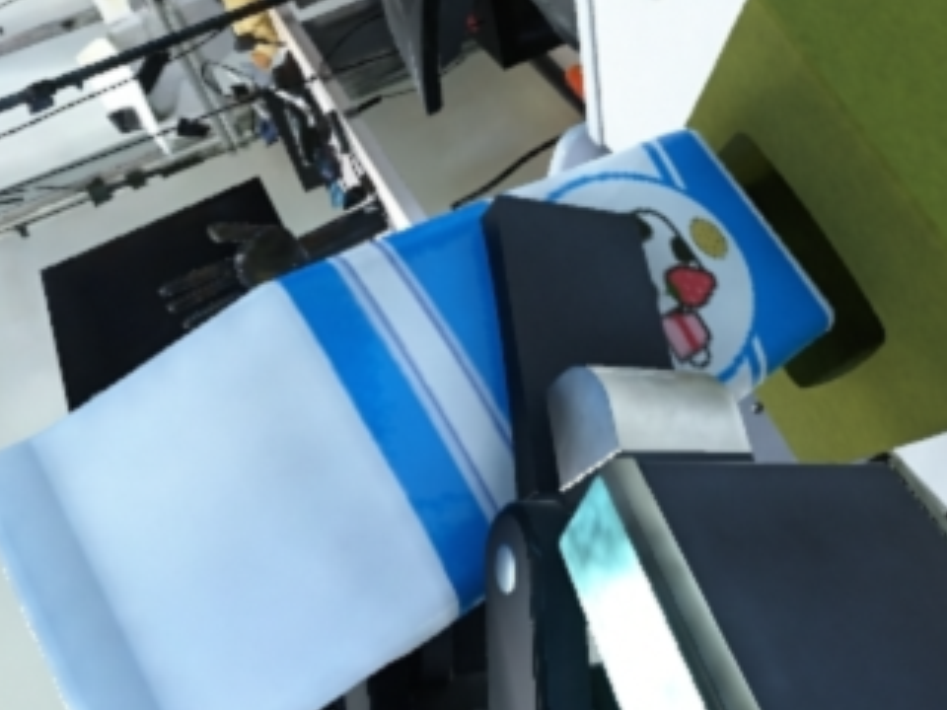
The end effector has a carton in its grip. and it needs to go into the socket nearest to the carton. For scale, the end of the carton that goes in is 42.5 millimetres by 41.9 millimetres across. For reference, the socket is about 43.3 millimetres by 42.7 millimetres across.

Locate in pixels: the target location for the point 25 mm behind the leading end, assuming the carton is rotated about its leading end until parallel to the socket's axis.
(576, 338)
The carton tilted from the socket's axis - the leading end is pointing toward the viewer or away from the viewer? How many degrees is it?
away, 25 deg
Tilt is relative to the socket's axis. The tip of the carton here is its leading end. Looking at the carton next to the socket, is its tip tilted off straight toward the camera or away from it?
Its tip is tilted off away from the camera.
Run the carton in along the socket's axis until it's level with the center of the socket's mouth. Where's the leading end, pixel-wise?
(757, 241)
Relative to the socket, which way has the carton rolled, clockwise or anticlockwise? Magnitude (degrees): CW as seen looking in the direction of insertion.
clockwise, 1 deg
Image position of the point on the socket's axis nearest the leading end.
(714, 300)
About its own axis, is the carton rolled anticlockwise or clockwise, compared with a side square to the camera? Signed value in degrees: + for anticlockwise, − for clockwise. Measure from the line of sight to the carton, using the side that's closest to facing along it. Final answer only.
8
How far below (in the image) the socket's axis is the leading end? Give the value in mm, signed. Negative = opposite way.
-6
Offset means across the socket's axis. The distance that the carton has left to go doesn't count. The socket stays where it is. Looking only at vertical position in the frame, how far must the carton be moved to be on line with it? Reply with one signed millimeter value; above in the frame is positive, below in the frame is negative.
-6 mm
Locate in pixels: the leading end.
(699, 272)
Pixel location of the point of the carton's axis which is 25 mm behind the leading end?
(604, 326)
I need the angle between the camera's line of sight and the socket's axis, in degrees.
64 deg
